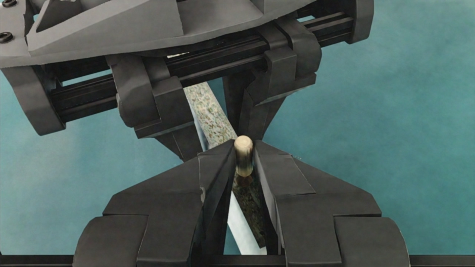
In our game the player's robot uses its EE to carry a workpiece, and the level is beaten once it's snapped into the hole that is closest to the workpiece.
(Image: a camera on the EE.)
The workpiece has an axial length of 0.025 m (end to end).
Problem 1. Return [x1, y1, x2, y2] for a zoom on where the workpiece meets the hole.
[190, 100, 290, 200]
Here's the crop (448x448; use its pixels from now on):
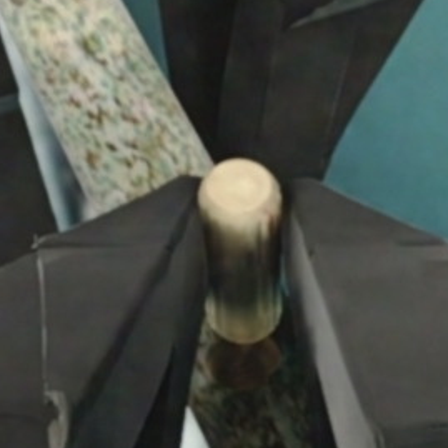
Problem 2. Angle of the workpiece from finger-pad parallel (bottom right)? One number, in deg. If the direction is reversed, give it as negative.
0
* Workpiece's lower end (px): (243, 319)
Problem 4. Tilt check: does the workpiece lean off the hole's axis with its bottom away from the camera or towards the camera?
Away
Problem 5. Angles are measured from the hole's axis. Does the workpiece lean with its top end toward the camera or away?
toward
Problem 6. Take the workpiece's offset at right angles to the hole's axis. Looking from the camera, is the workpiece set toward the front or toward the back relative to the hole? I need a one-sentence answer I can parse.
It is set toward the back.
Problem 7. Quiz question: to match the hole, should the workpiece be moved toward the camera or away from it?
Toward it
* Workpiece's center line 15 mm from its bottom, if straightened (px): (239, 228)
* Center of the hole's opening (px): (244, 358)
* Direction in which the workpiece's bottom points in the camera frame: [0.03, 0.61, 0.79]
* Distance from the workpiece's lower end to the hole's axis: 3 mm
